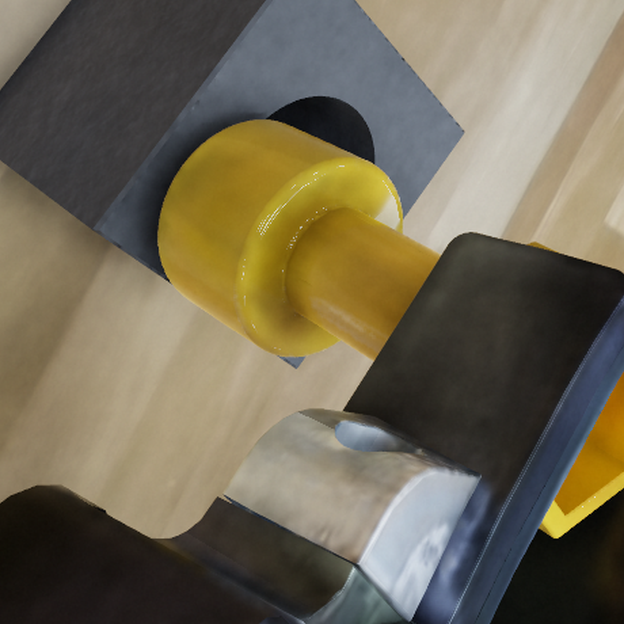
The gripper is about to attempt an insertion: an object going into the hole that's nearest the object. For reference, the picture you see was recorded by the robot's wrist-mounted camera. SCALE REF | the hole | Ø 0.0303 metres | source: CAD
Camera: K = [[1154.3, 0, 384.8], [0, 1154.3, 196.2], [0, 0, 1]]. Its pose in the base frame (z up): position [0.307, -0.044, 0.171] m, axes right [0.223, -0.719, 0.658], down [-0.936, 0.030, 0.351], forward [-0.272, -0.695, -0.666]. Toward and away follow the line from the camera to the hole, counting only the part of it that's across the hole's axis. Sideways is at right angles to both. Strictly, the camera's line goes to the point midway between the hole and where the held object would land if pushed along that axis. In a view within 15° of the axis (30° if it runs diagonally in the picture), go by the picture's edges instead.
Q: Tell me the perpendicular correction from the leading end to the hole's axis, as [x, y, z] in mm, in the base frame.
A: [1.9, -14.3, 0.0]
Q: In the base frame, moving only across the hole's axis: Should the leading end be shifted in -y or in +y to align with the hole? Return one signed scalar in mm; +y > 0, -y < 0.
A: -14.3
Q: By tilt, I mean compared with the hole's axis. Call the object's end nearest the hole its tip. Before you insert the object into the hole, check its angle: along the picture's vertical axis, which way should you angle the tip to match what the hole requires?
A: Up
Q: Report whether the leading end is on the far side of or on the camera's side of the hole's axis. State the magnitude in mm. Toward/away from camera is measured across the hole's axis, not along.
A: camera's side, 12.1 mm
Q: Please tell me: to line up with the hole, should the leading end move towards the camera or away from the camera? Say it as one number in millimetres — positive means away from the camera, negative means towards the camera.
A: 12.1
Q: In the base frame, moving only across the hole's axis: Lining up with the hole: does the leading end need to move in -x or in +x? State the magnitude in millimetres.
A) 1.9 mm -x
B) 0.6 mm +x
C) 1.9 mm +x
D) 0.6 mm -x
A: C
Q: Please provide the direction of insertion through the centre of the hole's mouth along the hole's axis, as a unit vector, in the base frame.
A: [0.00, 0.00, -1.00]
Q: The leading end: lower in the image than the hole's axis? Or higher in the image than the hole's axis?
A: lower
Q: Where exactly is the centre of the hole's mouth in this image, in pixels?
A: (302, 188)
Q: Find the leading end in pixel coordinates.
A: (240, 212)
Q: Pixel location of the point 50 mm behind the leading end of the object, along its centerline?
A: (491, 356)
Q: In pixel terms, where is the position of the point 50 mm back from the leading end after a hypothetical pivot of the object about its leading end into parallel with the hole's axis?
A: (485, 366)
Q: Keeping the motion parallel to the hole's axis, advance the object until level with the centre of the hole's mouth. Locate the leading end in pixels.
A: (225, 203)
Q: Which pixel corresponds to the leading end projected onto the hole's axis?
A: (317, 197)
